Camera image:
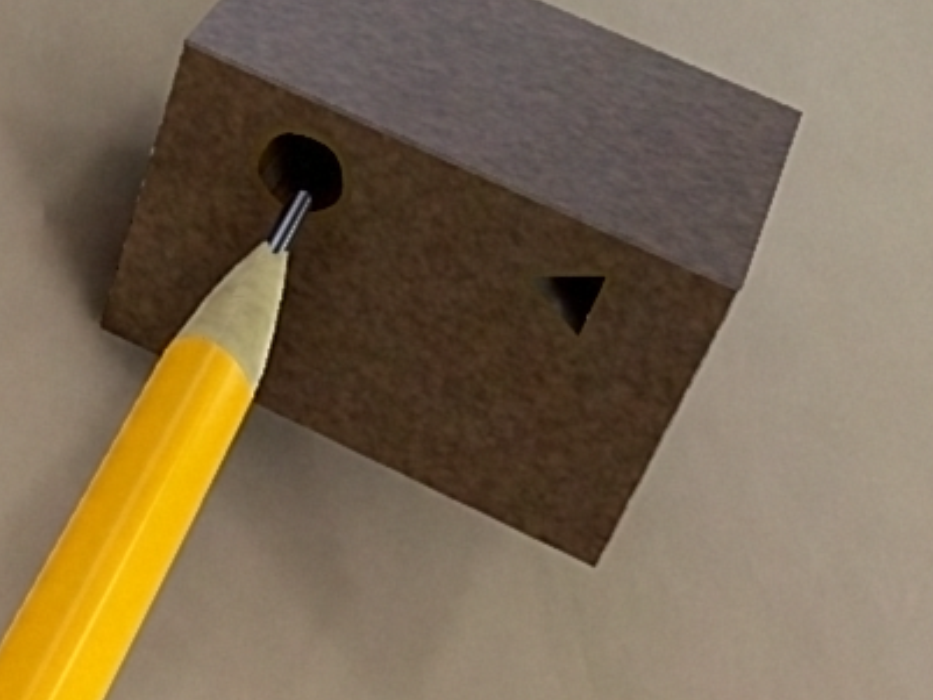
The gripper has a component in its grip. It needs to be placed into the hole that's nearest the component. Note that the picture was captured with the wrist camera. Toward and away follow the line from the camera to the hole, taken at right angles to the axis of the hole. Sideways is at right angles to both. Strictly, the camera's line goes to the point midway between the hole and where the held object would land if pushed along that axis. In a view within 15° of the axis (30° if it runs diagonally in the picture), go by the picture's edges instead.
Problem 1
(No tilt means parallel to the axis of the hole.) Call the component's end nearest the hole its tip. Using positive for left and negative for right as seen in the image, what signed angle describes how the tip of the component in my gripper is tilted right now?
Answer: 4°

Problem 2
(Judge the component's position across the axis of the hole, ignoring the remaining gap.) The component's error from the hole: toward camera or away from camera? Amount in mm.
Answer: Away from camera, 1 mm.

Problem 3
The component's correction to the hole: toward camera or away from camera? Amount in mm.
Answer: Toward camera, 1 mm.

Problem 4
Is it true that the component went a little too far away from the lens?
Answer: Yes

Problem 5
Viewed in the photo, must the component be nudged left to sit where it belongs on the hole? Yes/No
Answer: Yes

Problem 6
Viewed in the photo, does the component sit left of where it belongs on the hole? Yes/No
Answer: No
